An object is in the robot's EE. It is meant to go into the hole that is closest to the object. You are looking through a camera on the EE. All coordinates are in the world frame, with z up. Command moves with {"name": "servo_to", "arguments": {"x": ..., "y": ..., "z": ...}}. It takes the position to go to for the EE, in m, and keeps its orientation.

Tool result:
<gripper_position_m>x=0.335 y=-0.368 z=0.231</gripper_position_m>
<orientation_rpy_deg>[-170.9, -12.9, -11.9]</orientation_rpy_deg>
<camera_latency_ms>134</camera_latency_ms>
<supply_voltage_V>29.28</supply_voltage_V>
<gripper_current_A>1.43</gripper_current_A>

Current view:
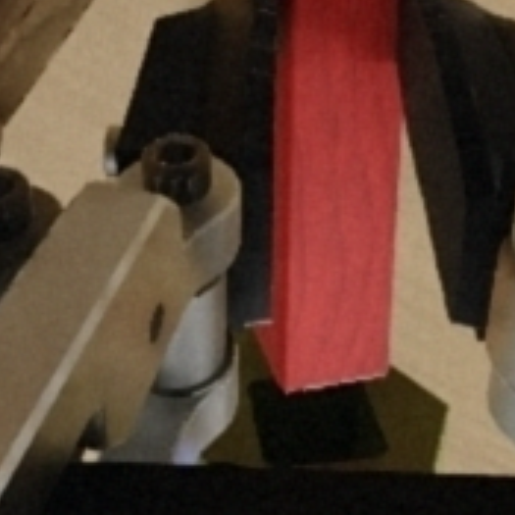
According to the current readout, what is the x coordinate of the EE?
0.335
